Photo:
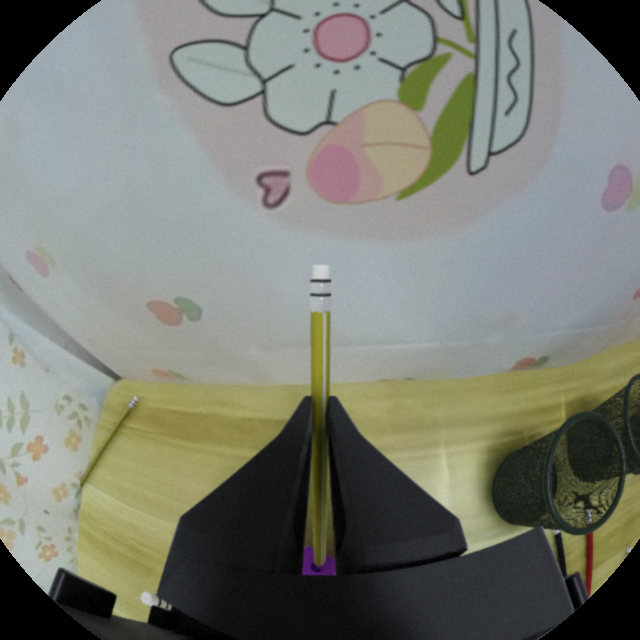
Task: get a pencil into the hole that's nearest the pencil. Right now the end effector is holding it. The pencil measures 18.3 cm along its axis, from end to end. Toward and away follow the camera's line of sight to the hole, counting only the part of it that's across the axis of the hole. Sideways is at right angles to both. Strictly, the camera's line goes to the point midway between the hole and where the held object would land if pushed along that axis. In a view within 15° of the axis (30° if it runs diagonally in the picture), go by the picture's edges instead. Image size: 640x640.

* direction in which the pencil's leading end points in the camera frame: [0.00, 0.99, 0.15]

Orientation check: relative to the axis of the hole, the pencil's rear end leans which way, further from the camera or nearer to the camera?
further

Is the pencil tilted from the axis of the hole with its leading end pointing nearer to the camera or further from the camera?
nearer
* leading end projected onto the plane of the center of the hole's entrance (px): (321, 566)
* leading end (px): (319, 561)
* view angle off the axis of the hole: 15 degrees

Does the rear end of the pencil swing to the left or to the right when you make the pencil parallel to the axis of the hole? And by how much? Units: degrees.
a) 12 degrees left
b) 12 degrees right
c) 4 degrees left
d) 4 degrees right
a
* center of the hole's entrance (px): (316, 566)

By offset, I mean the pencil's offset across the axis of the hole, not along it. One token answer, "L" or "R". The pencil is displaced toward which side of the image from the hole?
R
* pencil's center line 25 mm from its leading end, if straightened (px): (315, 552)
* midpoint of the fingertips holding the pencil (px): (320, 406)
